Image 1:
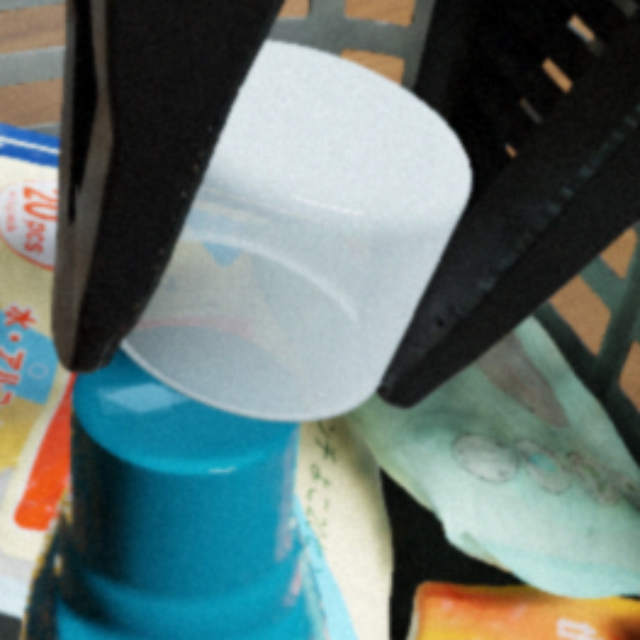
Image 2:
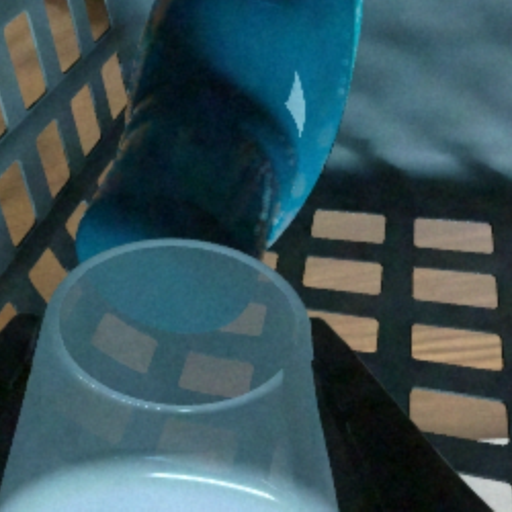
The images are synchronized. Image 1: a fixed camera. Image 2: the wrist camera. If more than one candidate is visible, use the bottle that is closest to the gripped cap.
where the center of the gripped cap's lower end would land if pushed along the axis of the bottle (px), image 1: [232, 386]
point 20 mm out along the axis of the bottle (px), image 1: [194, 244]
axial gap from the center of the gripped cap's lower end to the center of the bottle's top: 9.2 mm
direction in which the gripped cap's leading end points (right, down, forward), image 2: [0.06, -0.54, 0.84]
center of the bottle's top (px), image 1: [186, 388]
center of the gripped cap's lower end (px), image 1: [237, 322]
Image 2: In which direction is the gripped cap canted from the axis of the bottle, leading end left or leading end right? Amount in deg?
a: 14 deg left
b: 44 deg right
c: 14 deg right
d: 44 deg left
a
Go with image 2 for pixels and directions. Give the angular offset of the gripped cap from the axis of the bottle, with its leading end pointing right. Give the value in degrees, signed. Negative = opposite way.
-14
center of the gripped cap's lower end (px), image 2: [176, 332]
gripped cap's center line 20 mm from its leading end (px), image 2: [168, 492]
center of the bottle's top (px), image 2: [159, 271]
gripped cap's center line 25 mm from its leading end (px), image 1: [311, 133]
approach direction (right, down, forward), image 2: [0.30, -0.51, 0.81]
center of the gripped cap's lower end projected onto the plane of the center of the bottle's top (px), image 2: [196, 280]
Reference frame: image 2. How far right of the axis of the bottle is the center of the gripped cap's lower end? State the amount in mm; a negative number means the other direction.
5.1
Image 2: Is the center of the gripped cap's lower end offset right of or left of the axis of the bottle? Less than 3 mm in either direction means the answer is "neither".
right
